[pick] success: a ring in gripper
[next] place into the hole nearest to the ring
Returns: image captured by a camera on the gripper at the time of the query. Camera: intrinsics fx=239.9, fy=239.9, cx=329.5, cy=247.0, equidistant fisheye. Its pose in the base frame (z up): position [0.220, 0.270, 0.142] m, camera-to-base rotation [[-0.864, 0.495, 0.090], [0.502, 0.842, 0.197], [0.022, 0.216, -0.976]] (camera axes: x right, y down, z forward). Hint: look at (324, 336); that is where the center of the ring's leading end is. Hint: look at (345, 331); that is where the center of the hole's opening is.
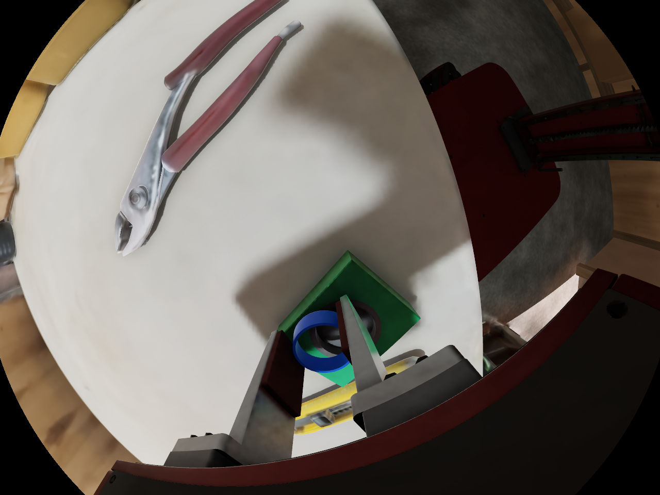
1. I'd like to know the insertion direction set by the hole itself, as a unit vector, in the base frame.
[0.00, 0.00, -1.00]
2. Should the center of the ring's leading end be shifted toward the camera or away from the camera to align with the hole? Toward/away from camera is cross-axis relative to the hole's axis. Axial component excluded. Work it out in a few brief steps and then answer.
Leading end at (324, 336), hole at (345, 331)
Gap along the axis ≈ 8.6 mm
Pushed straight in, it lands at (324, 328)
Its miss has a component of 5.2 px toward the camera
Scale that way ≈ 1.44 px/mm
Offset = 5.2 / 1.44 = 3.6 mm
=> Away
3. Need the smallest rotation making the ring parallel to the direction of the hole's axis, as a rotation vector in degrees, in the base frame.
[0, 1, 0]
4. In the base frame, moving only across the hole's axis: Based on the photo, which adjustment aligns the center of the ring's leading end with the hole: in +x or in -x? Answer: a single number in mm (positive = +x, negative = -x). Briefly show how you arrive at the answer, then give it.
Move right ≈ 12.1 mm, along [-0.90, 0.44, 0.00]
Move away from the camera ≈ 3.6 mm, along [0.44, 0.90, 0.00]
x: 12.1 × -0.9 + 3.6 × 0.44 = -9.3 mm
=> -9.3
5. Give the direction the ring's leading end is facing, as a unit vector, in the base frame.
[0.01, 0.00, -1.00]
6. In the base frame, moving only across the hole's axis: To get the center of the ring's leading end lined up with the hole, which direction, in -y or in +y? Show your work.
Move right ≈ 12.1 mm, along [-0.90, 0.44, 0.00]
Move away from the camera ≈ 3.6 mm, along [0.44, 0.90, 0.00]
y: 12.1 × 0.44 + 3.6 × 0.9 = 8.6 mm
=> +y
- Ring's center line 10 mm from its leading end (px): (324, 347)
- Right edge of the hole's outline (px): (375, 328)
